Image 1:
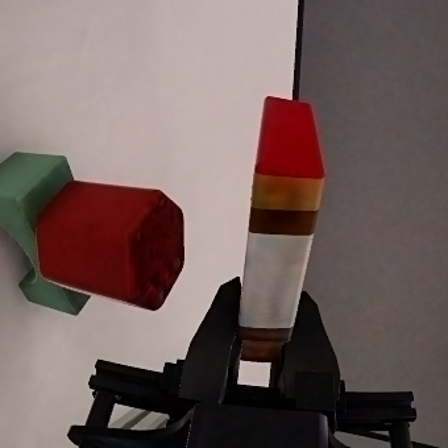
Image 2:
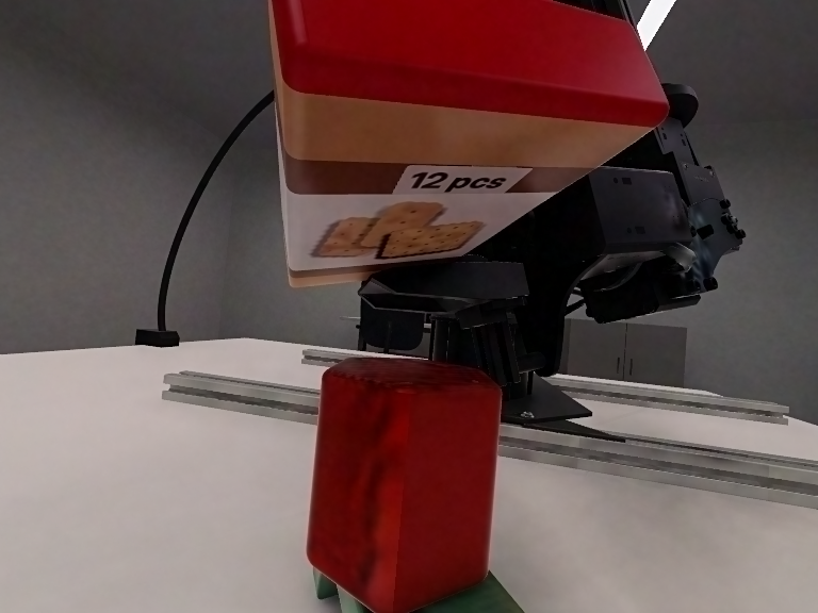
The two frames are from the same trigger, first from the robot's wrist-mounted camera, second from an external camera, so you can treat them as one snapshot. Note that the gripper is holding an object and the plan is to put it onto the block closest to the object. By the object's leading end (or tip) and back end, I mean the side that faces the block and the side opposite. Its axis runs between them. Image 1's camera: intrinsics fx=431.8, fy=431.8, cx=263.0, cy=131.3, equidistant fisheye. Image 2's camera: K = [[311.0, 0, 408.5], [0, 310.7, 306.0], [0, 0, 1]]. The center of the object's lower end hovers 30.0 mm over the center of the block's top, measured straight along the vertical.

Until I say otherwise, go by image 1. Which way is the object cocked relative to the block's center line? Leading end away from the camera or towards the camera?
towards
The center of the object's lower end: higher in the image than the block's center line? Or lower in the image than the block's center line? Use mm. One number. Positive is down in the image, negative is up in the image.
-10.5
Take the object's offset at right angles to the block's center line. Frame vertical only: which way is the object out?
Toward the top
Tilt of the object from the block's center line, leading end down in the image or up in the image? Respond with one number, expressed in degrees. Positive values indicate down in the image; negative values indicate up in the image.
0
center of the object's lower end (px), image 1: [247, 230]
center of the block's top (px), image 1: [161, 251]
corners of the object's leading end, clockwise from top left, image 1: [263, 91], [244, 265], [232, 362], [253, 166]
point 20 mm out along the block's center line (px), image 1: [215, 259]
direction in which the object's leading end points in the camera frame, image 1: [-0.99, -0.11, 0.00]
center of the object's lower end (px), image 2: [410, 237]
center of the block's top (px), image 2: [411, 368]
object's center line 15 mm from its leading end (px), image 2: [398, 173]
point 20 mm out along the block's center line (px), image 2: [418, 288]
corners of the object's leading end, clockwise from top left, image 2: [281, 55], [679, 119], [437, 275], [290, 289]
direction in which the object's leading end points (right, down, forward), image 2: [0.18, 0.98, -0.12]
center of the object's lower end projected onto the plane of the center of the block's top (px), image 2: [398, 375]
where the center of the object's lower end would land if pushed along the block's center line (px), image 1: [164, 221]
